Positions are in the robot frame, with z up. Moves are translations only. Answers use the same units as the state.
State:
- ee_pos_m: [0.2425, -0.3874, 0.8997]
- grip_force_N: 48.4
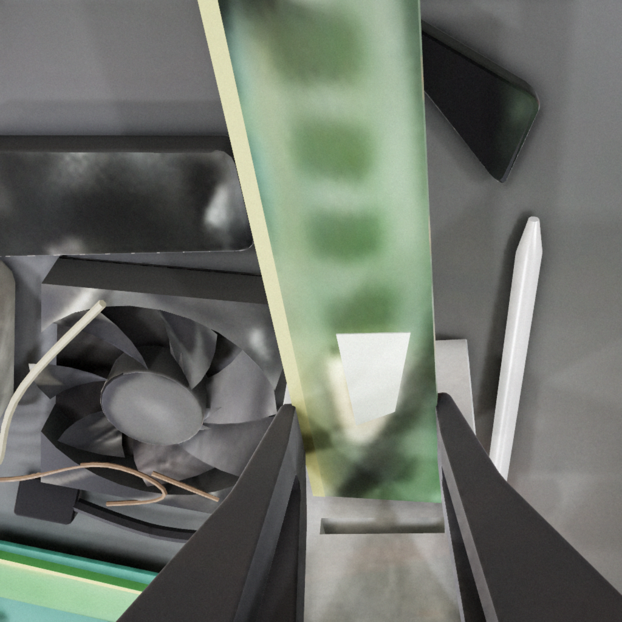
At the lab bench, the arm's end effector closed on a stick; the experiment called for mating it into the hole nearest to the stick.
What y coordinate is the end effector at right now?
-0.3874
